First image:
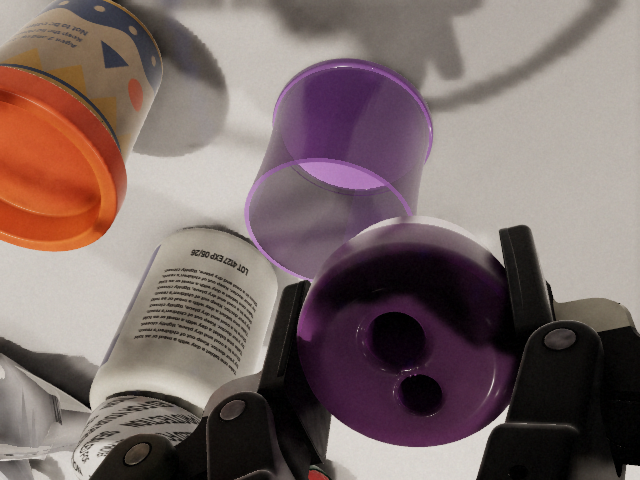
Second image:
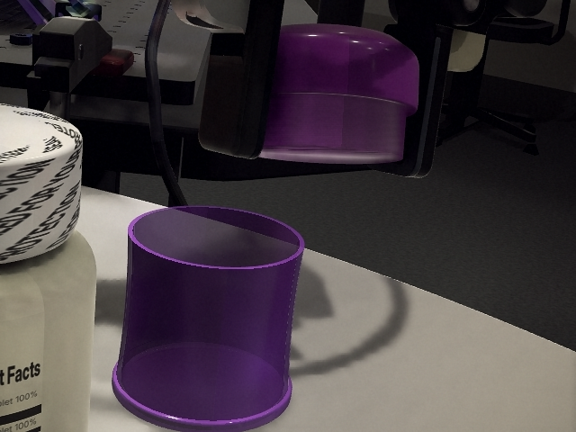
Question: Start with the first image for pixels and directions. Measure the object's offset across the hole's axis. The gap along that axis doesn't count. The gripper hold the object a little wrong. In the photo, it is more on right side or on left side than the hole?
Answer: Right side

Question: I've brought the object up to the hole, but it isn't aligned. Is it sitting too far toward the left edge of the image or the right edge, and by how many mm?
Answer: The right edge, 23.3 mm

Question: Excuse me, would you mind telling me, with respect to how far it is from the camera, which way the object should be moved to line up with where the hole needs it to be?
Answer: Farther from the camera

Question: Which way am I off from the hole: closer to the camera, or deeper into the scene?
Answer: Closer to the camera.

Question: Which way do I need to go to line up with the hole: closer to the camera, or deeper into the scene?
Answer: Deeper into the scene.

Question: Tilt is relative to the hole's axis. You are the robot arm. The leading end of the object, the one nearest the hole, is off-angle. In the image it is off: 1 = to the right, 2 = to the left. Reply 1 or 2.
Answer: 1

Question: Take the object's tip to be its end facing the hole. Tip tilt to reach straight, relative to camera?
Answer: 21° toward the camera.
